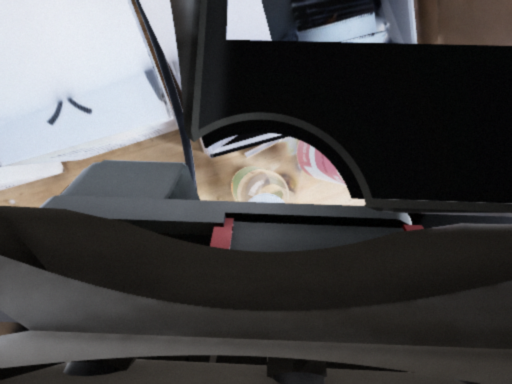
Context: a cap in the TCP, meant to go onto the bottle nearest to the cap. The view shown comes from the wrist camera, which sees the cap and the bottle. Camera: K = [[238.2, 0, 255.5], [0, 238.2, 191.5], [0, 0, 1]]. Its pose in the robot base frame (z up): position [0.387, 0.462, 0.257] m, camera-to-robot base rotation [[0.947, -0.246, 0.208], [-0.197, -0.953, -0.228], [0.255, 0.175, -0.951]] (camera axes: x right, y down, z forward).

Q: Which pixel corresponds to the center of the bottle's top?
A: [280, 205]

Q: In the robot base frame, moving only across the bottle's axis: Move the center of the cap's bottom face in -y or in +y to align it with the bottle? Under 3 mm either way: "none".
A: none

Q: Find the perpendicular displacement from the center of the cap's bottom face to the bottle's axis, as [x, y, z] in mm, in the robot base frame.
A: [14.4, 1.4, 0.0]

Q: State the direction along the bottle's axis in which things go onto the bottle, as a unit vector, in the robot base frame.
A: [0.00, 0.00, -1.00]

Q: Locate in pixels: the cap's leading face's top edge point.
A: [265, 193]

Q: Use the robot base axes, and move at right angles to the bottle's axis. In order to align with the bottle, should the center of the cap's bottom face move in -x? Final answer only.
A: no

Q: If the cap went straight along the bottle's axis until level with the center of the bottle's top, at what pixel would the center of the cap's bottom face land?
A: [262, 212]

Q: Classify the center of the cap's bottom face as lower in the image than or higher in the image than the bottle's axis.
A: lower

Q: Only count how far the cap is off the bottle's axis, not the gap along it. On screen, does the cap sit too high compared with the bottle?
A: No

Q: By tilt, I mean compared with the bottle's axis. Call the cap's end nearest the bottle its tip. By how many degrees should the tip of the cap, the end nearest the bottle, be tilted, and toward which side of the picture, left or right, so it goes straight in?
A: 16° to the left

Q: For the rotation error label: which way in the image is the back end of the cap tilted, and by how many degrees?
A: Left, 16°

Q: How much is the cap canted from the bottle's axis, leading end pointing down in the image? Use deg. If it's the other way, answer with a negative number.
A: -2

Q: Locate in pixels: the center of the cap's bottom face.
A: [265, 216]

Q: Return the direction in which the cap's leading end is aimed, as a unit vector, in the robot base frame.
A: [0.27, -0.03, -0.96]

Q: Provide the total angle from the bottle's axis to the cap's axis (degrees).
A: 16 deg
